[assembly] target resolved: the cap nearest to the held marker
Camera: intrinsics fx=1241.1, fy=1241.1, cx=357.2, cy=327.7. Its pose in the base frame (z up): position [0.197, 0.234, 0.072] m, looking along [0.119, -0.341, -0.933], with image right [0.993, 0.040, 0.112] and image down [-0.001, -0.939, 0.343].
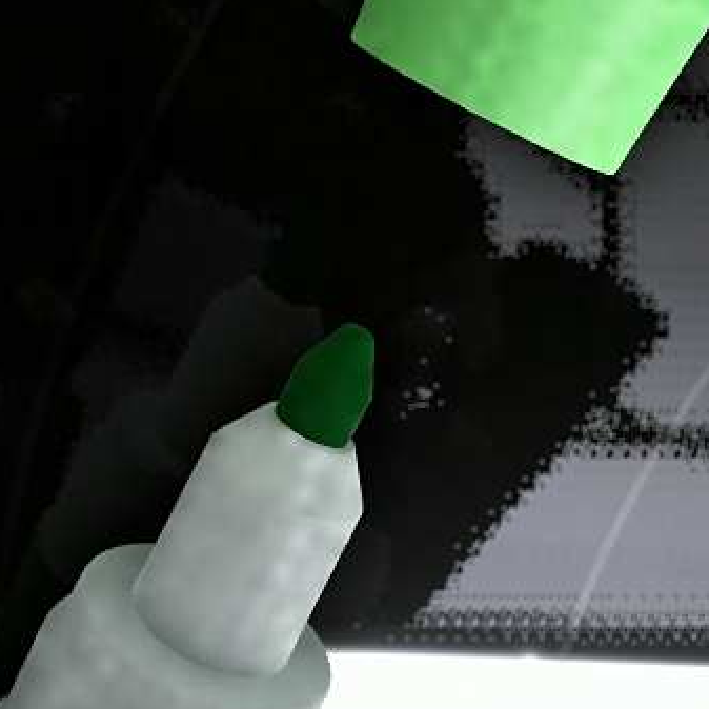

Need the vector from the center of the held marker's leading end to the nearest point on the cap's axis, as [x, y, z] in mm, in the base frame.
[0.7, -0.3, -1.7]

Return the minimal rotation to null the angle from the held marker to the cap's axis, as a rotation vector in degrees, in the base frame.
[1, -1, 0]

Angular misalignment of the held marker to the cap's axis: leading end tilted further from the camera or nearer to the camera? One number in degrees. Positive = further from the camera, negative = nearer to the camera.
1

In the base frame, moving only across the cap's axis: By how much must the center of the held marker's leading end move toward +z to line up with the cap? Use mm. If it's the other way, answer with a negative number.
-2

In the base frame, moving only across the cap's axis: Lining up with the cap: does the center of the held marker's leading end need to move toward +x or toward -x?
+x

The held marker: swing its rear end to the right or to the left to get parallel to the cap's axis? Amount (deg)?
0°

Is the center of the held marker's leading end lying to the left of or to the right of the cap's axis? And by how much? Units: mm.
0 mm

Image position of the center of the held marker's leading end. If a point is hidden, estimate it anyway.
[360, 329]

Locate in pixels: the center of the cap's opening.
[482, 105]

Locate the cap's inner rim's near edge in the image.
[478, 113]

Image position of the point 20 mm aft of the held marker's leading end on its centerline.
[204, 635]

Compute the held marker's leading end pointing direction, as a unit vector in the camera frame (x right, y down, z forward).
[0.44, -0.87, -0.24]

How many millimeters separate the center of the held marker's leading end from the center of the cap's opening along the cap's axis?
13 mm

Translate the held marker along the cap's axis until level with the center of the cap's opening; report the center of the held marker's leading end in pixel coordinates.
[477, 105]
